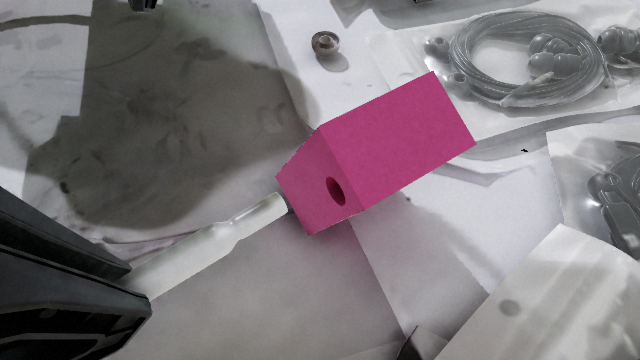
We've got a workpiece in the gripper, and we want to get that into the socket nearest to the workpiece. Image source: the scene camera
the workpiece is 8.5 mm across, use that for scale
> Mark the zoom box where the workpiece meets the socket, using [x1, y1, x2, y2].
[120, 70, 370, 320]
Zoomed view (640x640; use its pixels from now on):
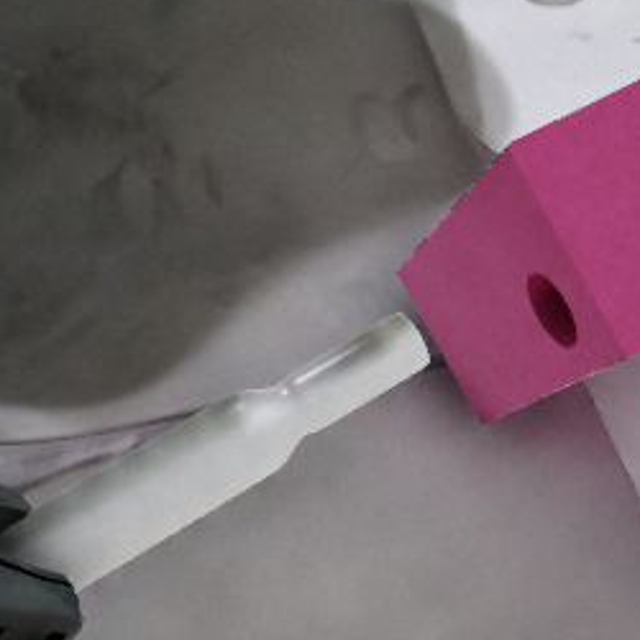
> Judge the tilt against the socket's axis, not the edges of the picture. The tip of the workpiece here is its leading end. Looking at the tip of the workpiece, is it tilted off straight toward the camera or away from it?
Toward
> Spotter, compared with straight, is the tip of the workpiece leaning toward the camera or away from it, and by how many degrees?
Toward the camera, 3°
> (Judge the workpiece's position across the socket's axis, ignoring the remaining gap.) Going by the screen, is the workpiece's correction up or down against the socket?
The correction is down on the screen.
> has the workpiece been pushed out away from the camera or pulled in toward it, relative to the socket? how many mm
pulled in toward the camera, 8.2 mm
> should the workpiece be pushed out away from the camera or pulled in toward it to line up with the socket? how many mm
pushed out away from the camera, 8.2 mm
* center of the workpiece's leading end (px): (415, 337)
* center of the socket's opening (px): (551, 310)
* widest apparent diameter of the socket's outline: 85 px
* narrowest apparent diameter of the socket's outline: 33 px
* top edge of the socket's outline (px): (531, 273)
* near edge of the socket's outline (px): (566, 303)
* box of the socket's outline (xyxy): [527, 272, 576, 348]
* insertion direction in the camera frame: [0.82, -0.44, 0.37]
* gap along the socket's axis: 17.8 mm
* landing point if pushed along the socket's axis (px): (558, 260)
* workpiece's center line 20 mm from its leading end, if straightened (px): (235, 433)
